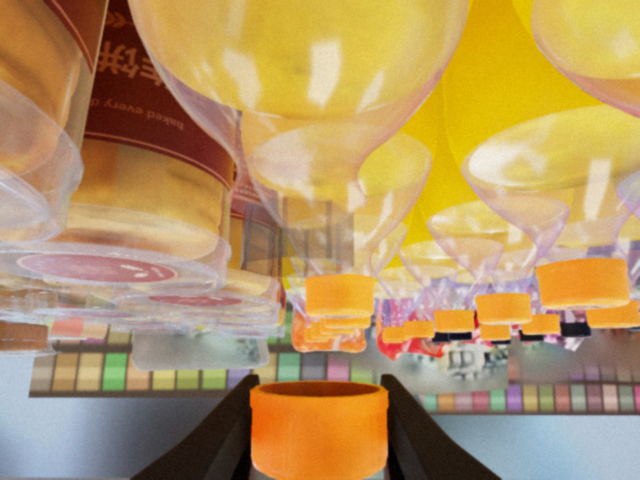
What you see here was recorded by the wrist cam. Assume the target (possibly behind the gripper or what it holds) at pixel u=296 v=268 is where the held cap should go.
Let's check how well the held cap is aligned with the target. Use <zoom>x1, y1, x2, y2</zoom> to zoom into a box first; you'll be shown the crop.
<zoom>160, 150, 490, 480</zoom>
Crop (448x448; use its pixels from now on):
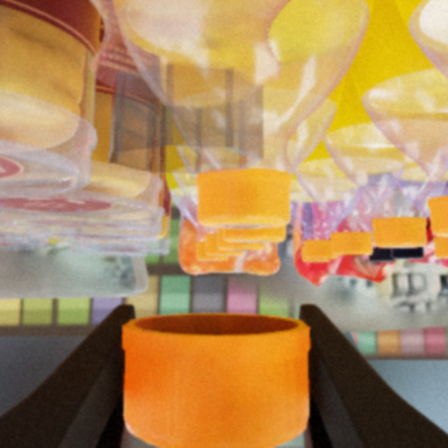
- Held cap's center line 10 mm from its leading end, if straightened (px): (216, 387)
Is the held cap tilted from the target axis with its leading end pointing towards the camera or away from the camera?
Towards
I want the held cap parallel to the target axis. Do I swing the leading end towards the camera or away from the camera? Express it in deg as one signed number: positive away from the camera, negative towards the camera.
3
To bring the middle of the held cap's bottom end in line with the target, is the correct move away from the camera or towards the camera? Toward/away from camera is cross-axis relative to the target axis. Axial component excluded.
Towards
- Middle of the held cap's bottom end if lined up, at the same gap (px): (181, 326)
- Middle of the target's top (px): (184, 160)
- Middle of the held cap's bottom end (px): (216, 323)
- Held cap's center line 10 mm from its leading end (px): (216, 386)
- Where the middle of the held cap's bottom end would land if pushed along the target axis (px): (217, 169)
